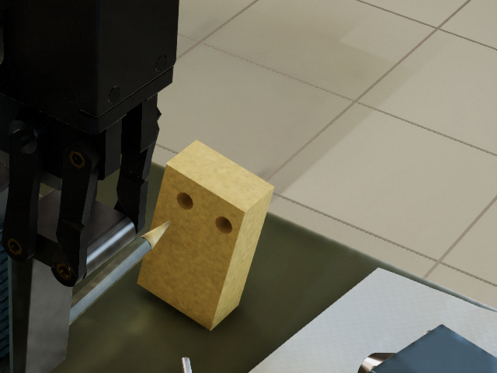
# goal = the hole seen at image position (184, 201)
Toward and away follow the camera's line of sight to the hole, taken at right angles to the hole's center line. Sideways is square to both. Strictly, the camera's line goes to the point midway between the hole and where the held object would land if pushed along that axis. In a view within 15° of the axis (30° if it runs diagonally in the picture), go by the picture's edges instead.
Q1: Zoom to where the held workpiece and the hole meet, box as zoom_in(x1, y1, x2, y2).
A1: zoom_in(100, 140, 230, 270)
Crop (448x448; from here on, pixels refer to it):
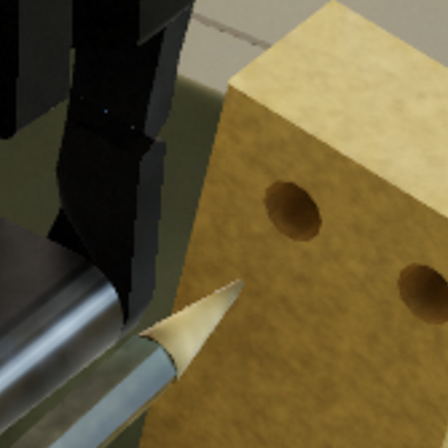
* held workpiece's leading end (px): (240, 282)
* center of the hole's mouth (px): (292, 211)
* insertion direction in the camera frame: [0.54, -0.45, 0.71]
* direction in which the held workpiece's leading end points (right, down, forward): [0.56, -0.52, 0.64]
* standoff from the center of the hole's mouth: 19 mm
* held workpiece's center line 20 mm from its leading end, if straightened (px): (137, 367)
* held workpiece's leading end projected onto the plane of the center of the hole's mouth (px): (336, 204)
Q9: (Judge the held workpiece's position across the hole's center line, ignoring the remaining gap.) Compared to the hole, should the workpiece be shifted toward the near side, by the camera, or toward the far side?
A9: Toward the far side, 6 mm.
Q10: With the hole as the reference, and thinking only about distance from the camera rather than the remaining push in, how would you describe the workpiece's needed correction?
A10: Further from the camera
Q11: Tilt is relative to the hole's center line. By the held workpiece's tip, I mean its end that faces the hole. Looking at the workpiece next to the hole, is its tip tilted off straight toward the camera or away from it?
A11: Its tip is tilted off toward the camera.
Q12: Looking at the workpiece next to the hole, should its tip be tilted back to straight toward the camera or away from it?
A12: Its tip should be tilted back away from the camera.
